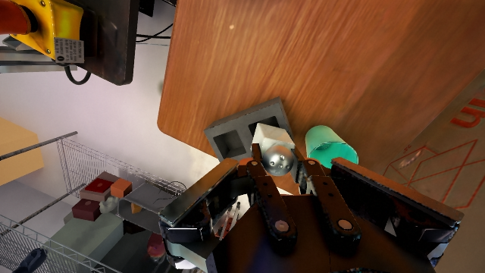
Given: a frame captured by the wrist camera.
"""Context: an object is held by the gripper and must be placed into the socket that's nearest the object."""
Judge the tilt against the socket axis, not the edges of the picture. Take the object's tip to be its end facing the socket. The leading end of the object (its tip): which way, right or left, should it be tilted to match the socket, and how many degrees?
Right, 9°

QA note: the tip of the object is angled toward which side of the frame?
Left

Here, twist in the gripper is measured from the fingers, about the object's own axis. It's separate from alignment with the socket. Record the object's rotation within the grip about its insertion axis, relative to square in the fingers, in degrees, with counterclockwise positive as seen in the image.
-15°

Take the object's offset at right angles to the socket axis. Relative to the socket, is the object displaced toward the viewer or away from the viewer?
Away from the viewer

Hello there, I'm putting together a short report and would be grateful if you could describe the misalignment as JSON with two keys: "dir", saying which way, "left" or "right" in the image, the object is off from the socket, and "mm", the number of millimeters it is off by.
{"dir": "right", "mm": 3}

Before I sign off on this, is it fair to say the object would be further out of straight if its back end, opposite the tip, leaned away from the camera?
No
